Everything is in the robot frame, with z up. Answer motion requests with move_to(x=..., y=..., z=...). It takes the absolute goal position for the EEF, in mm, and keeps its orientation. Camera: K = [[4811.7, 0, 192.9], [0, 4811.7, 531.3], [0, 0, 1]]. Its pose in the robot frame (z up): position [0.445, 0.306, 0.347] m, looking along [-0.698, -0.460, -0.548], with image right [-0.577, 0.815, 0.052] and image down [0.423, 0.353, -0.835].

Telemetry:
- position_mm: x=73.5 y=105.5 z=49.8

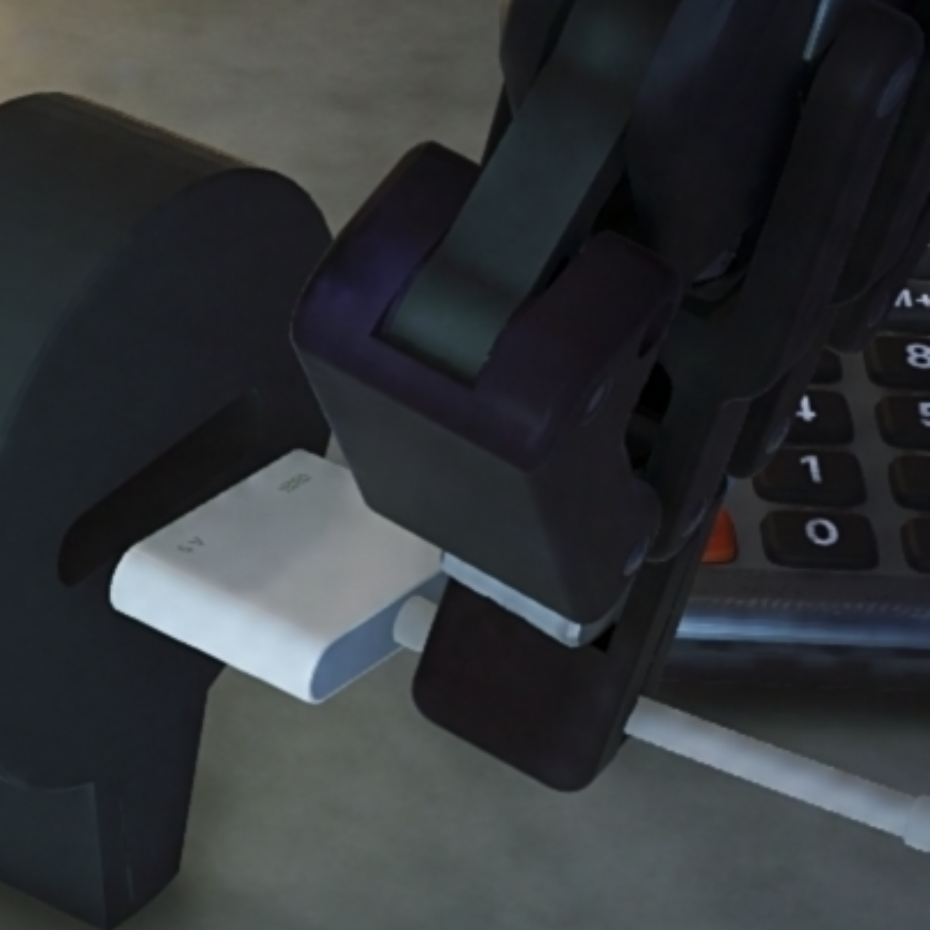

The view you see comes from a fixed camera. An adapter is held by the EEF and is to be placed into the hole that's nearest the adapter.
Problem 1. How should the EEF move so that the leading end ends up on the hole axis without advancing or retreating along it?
move_to(x=73.2, y=105.5, z=52.2)

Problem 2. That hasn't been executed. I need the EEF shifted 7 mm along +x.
move_to(x=80.5, y=105.5, z=49.8)
